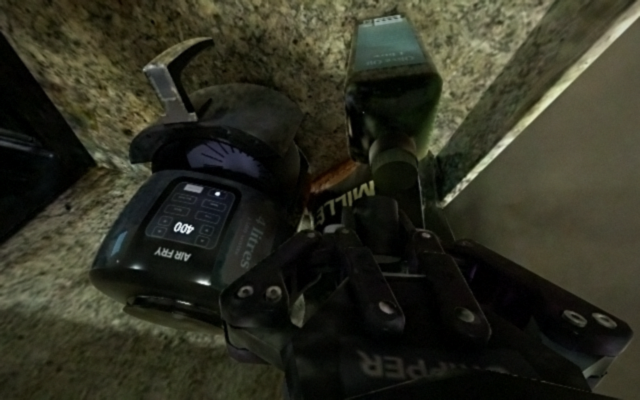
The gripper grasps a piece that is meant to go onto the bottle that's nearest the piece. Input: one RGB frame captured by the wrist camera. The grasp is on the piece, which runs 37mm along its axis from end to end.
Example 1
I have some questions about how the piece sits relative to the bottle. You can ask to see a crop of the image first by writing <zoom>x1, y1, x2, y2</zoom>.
<zoom>270, 110, 430, 270</zoom>
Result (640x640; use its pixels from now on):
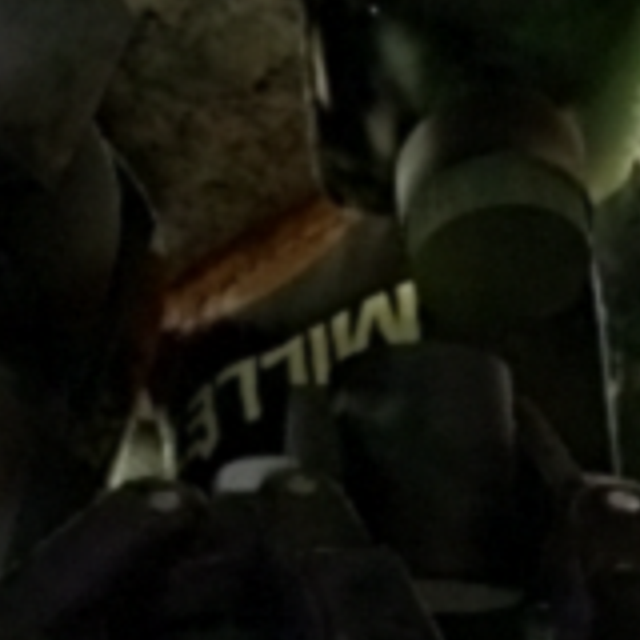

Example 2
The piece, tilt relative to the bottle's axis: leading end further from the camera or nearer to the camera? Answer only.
nearer

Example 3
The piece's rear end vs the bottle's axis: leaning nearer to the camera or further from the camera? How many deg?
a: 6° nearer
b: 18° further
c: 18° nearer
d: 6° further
b

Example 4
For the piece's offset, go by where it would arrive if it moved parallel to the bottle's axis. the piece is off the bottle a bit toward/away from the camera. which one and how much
away, 18.5 mm
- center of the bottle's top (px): (499, 271)
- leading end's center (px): (415, 378)
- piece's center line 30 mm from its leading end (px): (421, 550)
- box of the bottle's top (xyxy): [412, 203, 592, 330]
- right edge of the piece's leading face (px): (508, 374)
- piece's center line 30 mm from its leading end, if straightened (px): (419, 527)
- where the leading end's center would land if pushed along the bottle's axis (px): (415, 355)
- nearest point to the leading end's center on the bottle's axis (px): (502, 296)
